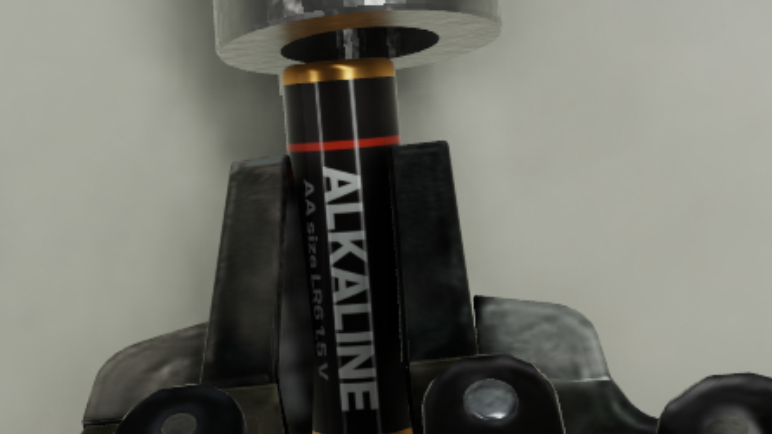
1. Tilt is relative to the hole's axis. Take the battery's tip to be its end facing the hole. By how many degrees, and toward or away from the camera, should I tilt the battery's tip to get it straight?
9.6 degrees, away from the camera.

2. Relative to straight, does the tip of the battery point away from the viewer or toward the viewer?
toward

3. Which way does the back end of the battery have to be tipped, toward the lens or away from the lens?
Toward the lens

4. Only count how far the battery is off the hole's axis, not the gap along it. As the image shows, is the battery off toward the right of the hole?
No

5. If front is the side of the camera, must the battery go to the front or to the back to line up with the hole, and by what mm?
To the front, 1.6 mm.

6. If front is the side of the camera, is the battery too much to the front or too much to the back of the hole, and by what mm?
Too much to the back, 1.6 mm.

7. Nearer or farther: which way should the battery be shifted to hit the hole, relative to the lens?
Nearer
